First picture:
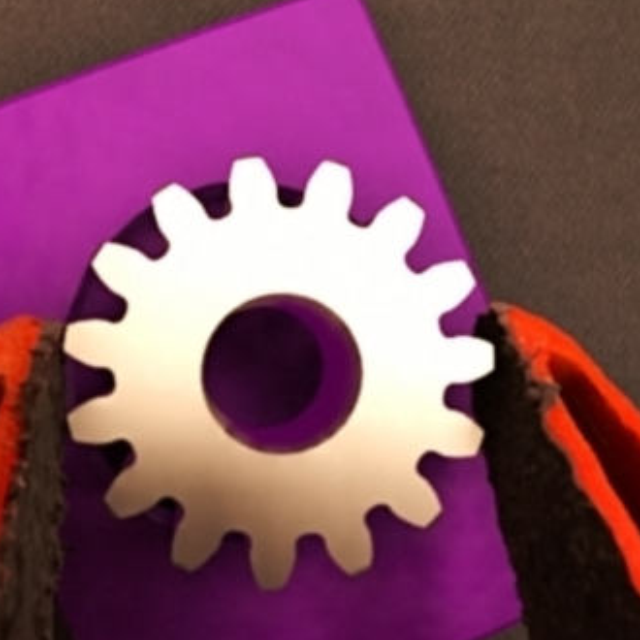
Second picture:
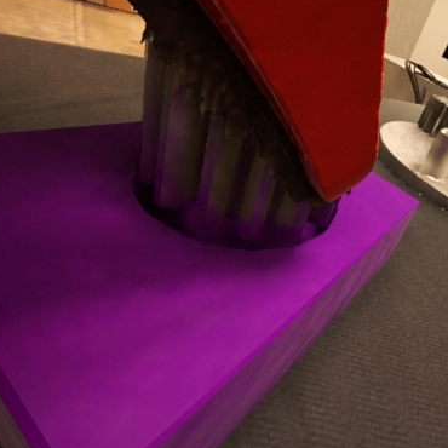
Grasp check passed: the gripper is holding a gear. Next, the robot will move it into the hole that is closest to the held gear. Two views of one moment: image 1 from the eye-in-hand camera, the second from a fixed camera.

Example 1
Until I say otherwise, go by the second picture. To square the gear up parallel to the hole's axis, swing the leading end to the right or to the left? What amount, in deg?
0°
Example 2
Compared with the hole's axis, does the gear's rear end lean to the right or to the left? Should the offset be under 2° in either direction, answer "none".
none
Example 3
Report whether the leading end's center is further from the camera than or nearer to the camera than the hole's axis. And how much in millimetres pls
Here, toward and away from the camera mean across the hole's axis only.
nearer, 2 mm
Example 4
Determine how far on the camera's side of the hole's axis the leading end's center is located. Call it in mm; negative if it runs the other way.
2
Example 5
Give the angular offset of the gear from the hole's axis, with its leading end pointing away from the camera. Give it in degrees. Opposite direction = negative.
0
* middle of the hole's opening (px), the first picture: (243, 362)
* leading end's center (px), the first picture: (262, 366)
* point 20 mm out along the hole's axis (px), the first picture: (253, 366)
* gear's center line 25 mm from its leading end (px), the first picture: (282, 373)
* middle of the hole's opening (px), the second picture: (245, 180)
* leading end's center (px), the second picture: (249, 177)
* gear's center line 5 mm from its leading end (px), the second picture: (254, 158)
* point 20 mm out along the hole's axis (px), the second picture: (264, 102)
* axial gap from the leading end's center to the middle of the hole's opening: 2 mm
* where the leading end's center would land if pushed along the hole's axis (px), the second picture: (247, 186)
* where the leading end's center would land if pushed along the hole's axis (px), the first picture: (260, 366)
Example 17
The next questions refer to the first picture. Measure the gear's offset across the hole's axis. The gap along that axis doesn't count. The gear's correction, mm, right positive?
-2 mm
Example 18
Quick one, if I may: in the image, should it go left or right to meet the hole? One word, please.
left
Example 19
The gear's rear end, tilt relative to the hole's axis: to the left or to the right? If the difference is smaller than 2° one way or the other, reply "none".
none
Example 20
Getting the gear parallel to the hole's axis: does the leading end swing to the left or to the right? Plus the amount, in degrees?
0°
